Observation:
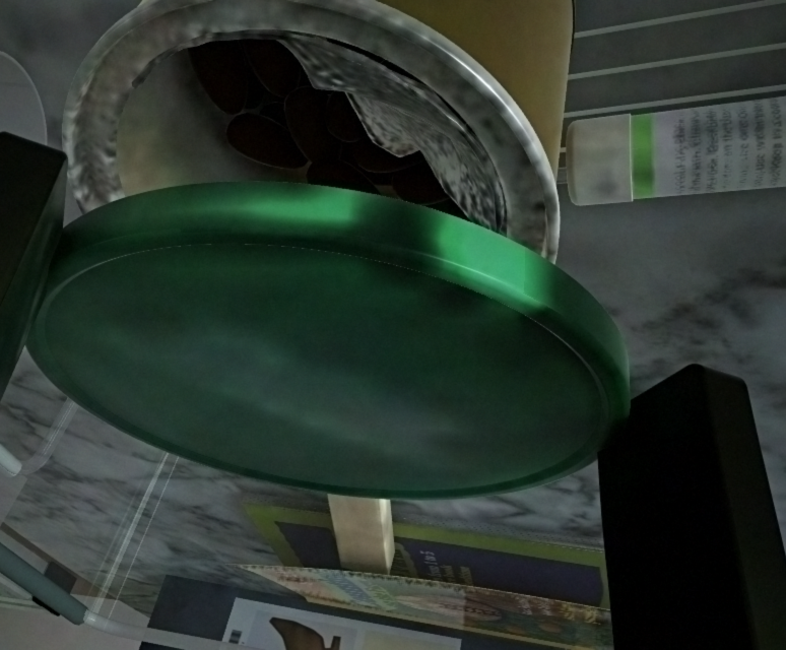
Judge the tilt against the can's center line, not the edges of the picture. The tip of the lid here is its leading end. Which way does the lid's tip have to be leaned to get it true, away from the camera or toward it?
Away
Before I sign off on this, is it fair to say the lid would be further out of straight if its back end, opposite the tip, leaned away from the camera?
Yes
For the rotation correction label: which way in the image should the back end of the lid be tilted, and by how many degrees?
Left, 8°
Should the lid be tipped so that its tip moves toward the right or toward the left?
Its tip should move toward the right.
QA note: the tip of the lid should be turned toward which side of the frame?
Right
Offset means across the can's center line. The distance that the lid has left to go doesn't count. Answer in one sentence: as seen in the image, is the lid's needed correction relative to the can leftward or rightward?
Its needed correction is leftward.
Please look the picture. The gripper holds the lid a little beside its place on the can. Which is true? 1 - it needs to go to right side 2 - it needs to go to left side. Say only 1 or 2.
2
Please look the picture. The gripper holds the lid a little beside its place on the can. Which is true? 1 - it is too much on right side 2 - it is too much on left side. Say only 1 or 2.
1
